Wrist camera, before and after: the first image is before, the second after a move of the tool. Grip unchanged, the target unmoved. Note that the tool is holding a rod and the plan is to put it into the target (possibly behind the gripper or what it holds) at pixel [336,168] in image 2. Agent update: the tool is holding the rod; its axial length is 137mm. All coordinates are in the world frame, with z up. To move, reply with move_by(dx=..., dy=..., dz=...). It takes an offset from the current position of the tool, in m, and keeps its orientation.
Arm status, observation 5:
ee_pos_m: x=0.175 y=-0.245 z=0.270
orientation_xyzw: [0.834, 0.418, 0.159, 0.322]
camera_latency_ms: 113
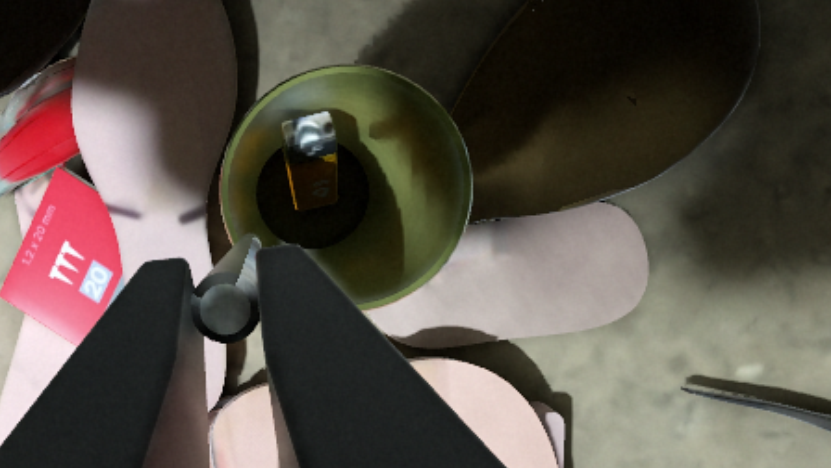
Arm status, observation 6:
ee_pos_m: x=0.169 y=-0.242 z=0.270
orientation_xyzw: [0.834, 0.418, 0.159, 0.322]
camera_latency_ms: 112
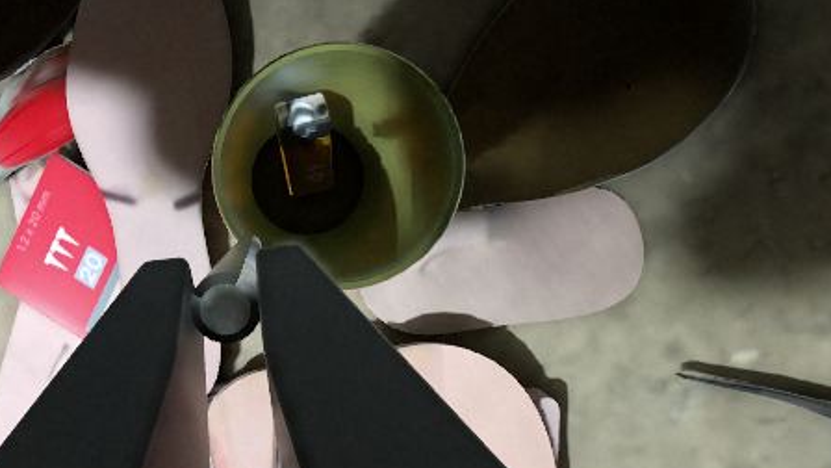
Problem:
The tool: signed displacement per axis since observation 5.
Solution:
x=-0.006 y=0.003 z=0.000
